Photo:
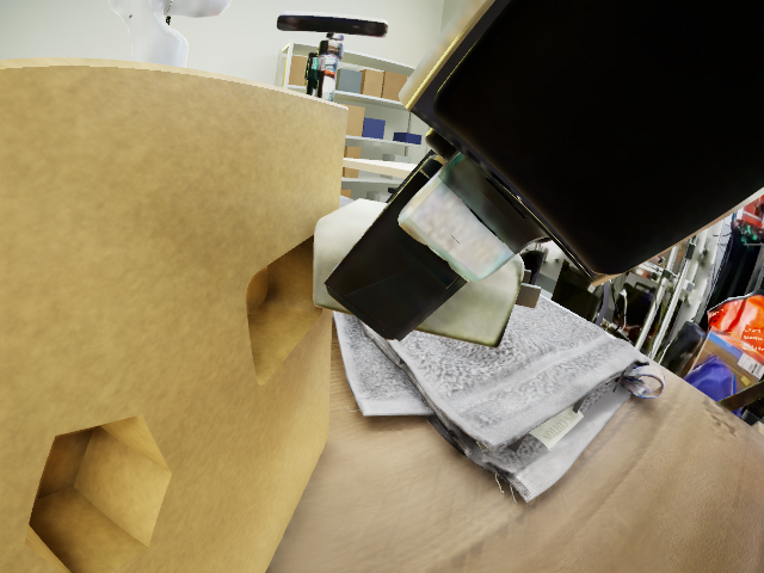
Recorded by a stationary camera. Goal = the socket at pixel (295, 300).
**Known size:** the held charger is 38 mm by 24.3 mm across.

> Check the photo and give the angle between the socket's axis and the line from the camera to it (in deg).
68

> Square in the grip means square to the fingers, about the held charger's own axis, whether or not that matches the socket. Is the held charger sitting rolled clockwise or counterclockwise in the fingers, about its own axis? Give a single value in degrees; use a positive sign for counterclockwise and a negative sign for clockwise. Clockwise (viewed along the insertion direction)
-7

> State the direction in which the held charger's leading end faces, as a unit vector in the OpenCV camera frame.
[-0.97, -0.21, 0.14]

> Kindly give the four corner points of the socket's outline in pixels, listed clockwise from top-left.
(244, 281), (328, 224), (324, 310), (257, 396)

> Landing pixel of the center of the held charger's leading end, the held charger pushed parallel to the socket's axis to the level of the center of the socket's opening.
(333, 246)

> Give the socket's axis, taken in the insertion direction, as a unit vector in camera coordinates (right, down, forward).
[-0.97, -0.19, 0.15]

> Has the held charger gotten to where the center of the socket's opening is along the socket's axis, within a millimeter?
Yes

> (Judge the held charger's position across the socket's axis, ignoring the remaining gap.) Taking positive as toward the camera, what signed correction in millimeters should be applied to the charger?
+20.8 mm

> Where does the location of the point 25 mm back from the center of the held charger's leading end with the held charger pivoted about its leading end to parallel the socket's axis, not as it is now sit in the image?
(420, 262)

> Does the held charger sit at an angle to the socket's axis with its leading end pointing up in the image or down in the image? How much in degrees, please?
1° up

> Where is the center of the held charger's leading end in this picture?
(334, 246)

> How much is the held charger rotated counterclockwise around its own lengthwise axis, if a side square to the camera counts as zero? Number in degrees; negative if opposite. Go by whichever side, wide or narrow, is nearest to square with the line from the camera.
20

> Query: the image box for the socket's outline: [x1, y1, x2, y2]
[244, 224, 328, 396]
